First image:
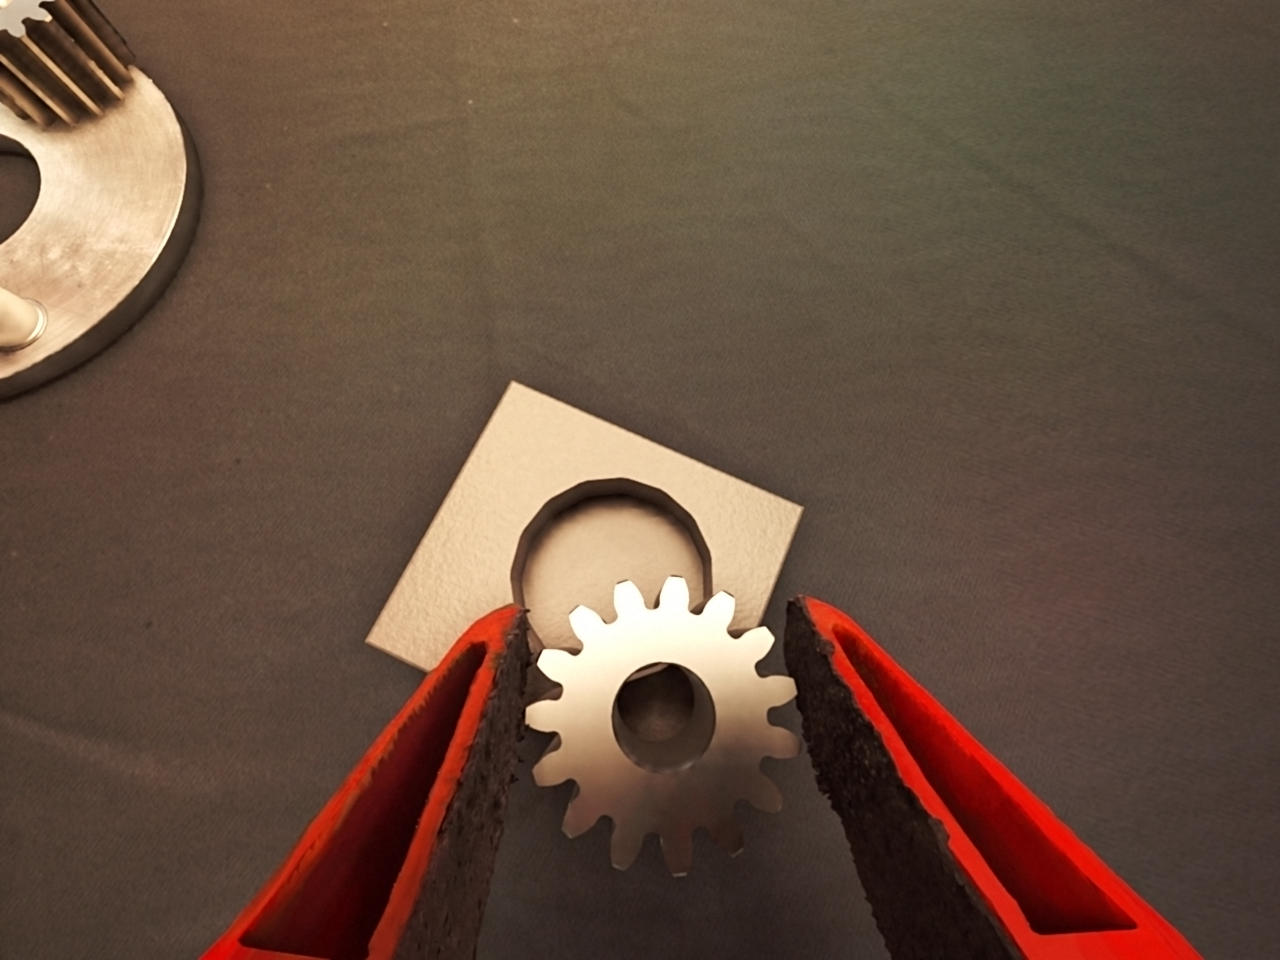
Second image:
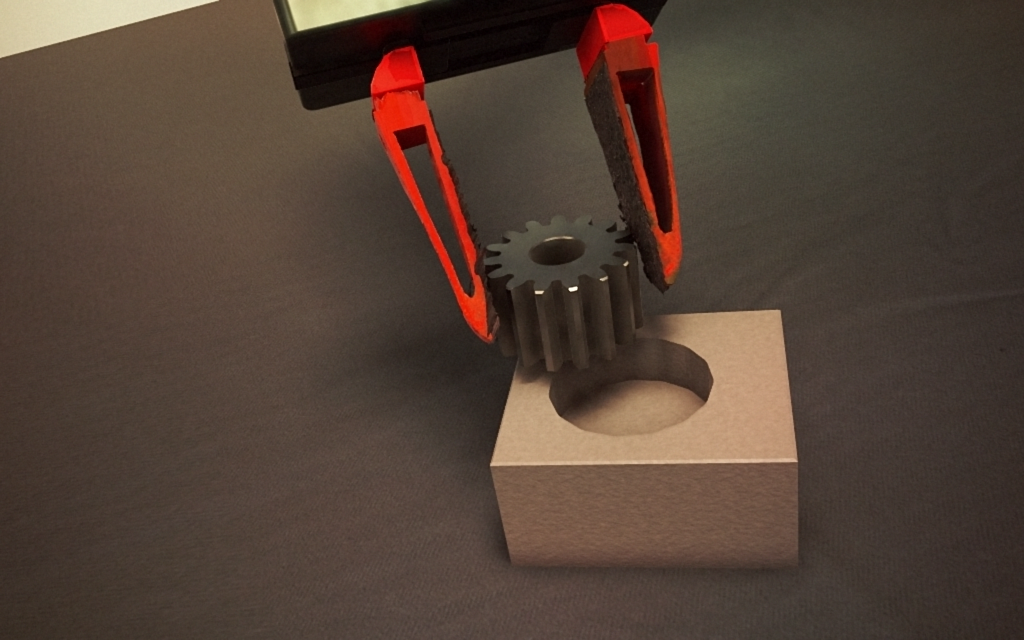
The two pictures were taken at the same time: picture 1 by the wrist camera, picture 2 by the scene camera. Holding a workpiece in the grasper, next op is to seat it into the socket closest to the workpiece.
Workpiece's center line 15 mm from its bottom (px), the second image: [562, 283]
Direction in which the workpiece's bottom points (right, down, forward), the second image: [0.15, 0.83, 0.53]
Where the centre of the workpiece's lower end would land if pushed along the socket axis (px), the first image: [653, 694]
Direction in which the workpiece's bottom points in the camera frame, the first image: [-0.02, 0.27, 0.96]
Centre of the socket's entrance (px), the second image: [629, 383]

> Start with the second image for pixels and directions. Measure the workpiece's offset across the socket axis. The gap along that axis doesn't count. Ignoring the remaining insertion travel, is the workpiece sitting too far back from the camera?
Yes.

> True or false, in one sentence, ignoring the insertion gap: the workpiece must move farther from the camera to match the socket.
False, it must not move farther from the camera.
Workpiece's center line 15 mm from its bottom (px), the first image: [659, 707]
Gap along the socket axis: 6.3 mm

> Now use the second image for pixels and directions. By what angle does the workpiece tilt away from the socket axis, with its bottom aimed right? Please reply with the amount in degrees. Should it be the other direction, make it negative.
0

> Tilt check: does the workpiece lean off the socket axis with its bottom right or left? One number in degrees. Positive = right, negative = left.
0
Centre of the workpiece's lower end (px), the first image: [655, 698]
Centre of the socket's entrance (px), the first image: [612, 575]
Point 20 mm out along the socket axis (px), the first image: [610, 564]
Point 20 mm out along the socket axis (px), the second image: [622, 321]
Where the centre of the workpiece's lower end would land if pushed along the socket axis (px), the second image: [571, 346]
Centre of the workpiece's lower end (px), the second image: [568, 328]
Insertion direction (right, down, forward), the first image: [-0.03, 0.26, 0.96]

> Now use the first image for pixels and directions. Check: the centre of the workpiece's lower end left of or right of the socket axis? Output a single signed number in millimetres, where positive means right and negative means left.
+8.8

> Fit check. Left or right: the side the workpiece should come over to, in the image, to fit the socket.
Left
